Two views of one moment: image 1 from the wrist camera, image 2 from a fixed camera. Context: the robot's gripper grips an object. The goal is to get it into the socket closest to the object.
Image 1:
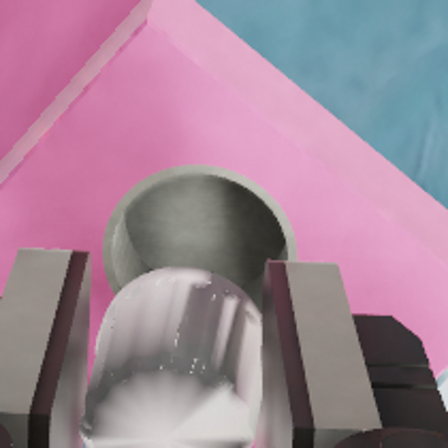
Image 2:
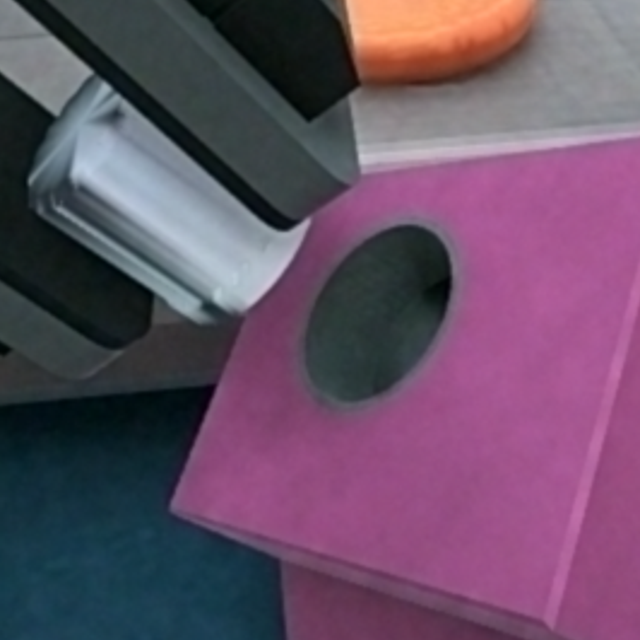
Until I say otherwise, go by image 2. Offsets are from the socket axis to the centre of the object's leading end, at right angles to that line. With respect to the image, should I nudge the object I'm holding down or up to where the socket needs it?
up

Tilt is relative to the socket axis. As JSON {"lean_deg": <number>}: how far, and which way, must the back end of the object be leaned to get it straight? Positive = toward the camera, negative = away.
{"lean_deg": 3}

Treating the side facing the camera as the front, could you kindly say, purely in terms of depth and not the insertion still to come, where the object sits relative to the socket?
In front of it
